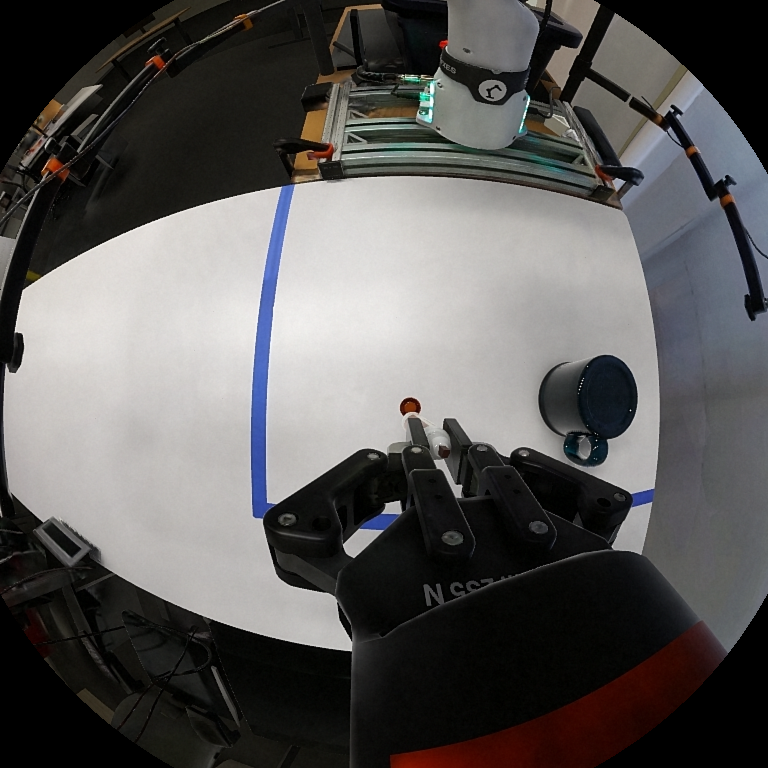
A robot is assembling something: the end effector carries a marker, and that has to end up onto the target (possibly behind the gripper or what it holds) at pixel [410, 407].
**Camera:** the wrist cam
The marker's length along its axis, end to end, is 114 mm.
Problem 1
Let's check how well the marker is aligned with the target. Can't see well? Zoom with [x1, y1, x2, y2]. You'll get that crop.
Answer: [360, 380, 460, 480]
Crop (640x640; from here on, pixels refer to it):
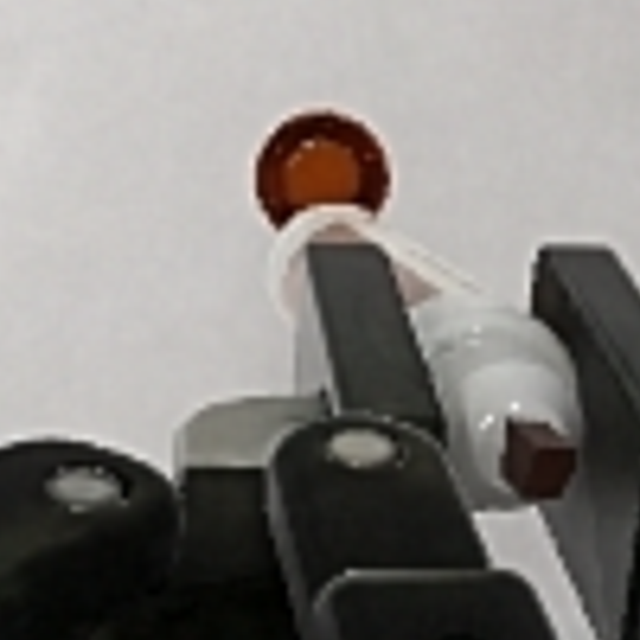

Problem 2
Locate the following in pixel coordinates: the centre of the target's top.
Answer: [323, 178]

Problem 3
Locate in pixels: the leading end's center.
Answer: [334, 272]

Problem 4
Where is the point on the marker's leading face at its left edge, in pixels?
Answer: [266, 273]

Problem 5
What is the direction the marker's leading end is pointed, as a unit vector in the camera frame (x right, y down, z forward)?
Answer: [-0.04, 0.00, 1.00]

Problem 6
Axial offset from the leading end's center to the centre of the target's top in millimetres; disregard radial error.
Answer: Unclear from nearly end-on: probably 0 to 14 mm. A side view would settle it.

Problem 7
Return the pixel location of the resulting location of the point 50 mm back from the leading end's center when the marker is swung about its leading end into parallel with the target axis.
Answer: [352, 296]

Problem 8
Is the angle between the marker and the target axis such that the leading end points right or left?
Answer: Left

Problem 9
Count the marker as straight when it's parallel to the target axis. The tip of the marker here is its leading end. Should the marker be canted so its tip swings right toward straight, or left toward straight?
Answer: Right

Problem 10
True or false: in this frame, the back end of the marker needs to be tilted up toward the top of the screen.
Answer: True

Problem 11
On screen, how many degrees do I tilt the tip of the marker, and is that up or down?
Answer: 5°, down

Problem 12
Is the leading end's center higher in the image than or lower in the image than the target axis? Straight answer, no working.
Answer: Lower

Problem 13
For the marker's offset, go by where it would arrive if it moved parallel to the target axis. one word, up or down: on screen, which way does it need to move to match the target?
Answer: up
